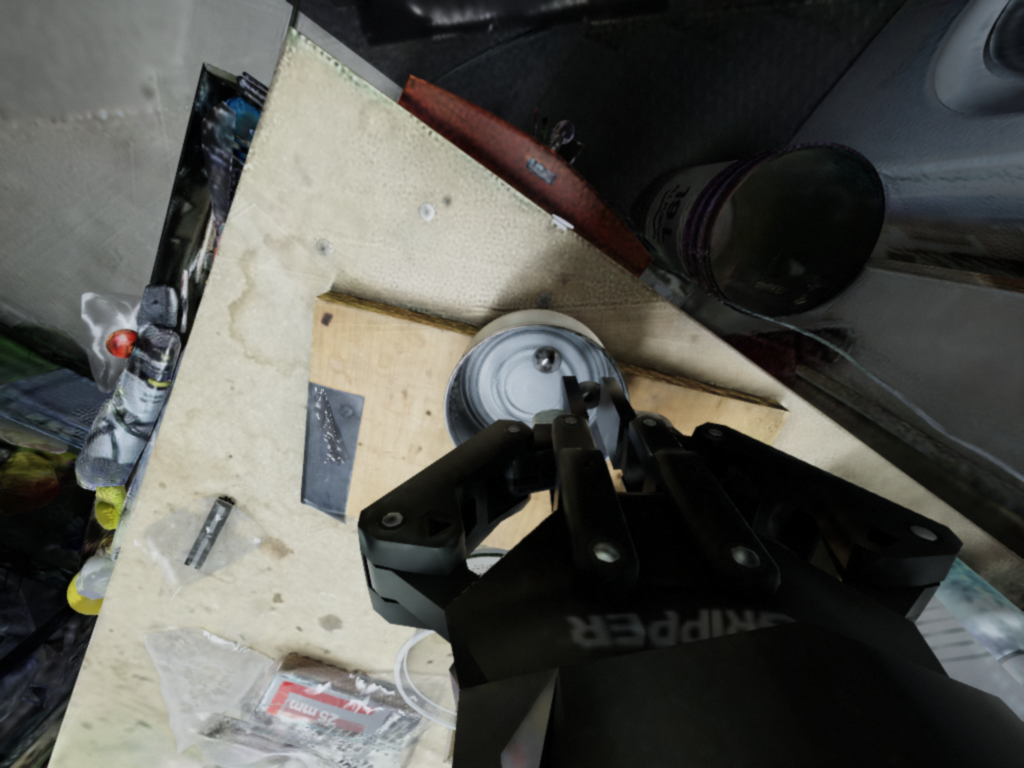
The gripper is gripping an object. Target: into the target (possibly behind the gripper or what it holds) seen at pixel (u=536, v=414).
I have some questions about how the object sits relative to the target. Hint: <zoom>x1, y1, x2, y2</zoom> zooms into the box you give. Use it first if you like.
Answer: <zoom>300, 80, 820, 600</zoom>
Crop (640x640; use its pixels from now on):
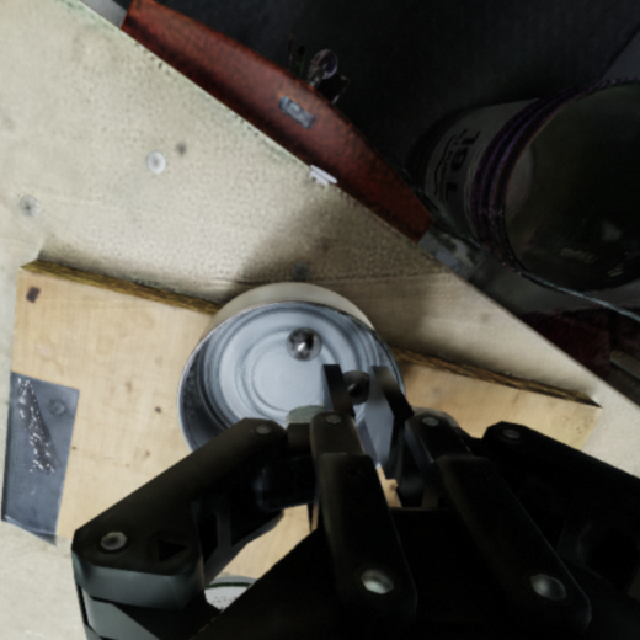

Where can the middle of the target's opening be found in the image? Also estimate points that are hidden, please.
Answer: [290, 411]

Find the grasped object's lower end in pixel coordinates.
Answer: [353, 386]

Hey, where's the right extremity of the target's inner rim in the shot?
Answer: [402, 392]

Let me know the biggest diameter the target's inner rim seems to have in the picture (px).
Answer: 222 px

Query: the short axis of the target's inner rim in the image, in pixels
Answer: 196 px

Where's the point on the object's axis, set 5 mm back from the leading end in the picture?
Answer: [354, 395]

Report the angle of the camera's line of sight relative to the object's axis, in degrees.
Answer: 38°

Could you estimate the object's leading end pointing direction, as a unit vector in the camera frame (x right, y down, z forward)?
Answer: [0.03, -0.58, 0.81]

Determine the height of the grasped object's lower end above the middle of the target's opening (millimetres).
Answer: 5.6 mm

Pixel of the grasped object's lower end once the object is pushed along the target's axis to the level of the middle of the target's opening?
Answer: [350, 379]

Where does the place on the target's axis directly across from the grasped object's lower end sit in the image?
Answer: [290, 419]

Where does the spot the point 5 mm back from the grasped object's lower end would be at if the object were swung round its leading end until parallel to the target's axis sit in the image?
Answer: [355, 392]

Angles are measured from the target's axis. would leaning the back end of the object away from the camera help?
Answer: no

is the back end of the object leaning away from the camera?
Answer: yes

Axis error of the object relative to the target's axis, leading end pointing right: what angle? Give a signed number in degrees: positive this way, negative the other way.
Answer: 2

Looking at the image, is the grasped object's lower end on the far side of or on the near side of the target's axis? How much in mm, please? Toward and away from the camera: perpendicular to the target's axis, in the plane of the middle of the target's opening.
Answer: Near side, 8.8 mm

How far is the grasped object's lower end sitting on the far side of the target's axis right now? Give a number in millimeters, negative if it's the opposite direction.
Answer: -8.8

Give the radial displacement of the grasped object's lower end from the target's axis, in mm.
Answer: 25.5 mm
